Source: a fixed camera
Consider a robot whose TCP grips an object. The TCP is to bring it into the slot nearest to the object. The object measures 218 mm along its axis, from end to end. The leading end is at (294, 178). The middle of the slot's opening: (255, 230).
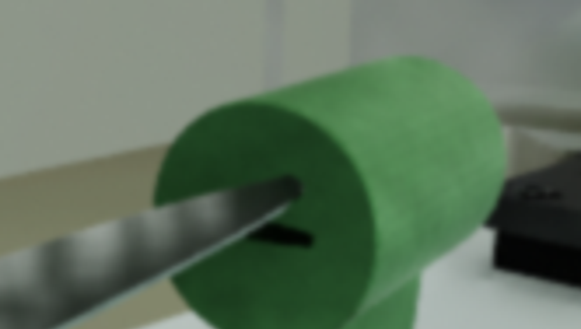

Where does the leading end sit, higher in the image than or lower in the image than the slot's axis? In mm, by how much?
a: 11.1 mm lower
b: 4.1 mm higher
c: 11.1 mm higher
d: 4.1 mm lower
b

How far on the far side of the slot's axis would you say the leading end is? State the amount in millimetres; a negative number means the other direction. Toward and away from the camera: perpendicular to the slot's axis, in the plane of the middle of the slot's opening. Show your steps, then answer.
Leading end at (294, 178), slot at (255, 230)
Gap along the axis ≈ 10.3 mm
Pushed straight in, it lands at (331, 162)
Its miss has a component of 97.1 px towards the camera
Scale that way ≈ 6.48 px/mm
Offset = 97.1 / 6.48 = 15.0 mm
=> -15.0

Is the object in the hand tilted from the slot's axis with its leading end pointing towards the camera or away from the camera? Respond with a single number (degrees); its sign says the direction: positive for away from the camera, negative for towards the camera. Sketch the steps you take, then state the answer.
If it were straight, the object would be seen about 30° from end-on
It's seen about 32° from end-on
Its rear end leans 32 - 30 = 2° away from the camera, so its leading end points towards the camera
=> -2

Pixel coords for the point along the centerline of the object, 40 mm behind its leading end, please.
(88, 267)

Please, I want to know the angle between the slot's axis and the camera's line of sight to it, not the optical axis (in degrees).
33 degrees

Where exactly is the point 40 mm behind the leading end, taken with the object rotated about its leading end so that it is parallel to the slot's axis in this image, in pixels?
(96, 264)
